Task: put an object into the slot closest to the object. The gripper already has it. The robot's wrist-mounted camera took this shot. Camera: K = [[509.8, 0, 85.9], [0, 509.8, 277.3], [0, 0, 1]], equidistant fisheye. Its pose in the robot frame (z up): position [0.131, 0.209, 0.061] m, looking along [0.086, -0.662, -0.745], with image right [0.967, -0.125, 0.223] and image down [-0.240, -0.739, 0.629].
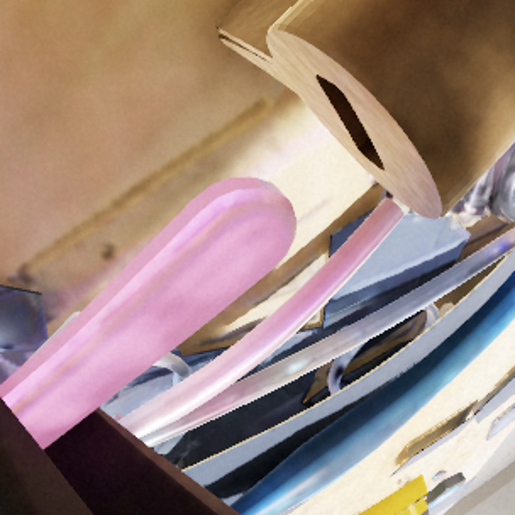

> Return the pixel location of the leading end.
(286,195)
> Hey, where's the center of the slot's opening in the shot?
(353,125)
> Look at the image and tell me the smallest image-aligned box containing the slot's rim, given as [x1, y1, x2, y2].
[316, 74, 385, 170]
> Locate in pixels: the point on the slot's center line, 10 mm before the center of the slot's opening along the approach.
(278,197)
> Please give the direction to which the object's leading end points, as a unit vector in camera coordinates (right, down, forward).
[0.68, -0.64, -0.36]
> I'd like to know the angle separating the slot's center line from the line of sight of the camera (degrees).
77
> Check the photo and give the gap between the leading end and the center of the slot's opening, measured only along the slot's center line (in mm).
9.4
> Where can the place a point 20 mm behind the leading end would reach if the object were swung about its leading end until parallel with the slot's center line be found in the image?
(125,339)
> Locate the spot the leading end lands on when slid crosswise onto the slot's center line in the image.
(282,193)
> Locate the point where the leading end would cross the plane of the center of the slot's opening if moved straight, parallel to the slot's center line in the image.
(361,123)
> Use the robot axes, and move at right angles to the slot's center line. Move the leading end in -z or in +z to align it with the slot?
-z
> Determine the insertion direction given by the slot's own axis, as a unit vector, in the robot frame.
[0.78, 0.63, 0.00]
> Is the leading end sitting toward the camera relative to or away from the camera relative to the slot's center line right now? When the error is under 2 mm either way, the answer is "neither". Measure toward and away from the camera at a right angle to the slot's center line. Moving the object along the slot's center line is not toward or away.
toward
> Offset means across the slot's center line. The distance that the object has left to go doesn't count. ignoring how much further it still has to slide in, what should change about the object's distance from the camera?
make it farther
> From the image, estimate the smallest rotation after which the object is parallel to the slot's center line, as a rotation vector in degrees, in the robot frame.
[-1, 1, 0]
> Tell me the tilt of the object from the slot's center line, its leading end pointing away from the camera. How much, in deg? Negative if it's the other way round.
-1
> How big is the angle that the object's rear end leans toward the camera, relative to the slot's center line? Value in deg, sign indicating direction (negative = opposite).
-1
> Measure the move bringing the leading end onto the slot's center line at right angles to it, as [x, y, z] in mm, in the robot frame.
[1.2, -1.4, -2.3]
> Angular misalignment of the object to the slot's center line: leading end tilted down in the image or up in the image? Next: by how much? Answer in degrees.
1 degree down
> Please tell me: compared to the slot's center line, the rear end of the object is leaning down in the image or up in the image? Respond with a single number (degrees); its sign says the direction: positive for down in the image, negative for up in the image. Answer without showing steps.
-1
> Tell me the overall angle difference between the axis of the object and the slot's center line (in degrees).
1
